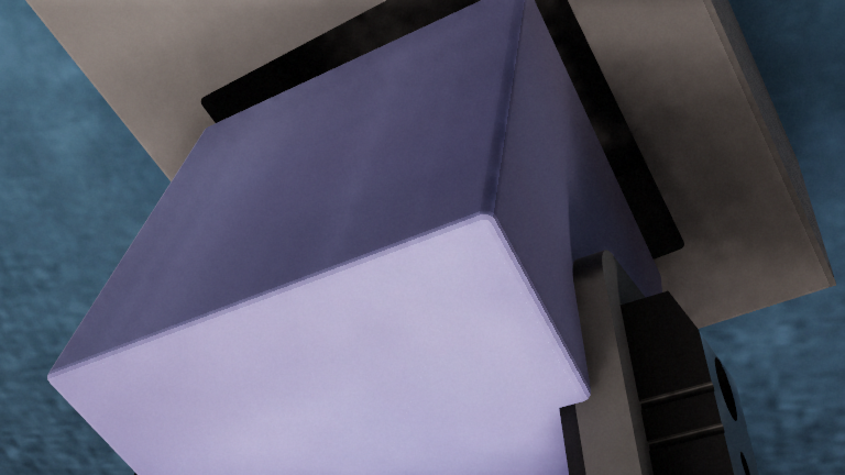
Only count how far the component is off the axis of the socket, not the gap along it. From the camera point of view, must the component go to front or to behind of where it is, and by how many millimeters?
To front, 3.5 mm

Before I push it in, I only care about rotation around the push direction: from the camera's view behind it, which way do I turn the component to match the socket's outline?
Counterclockwise
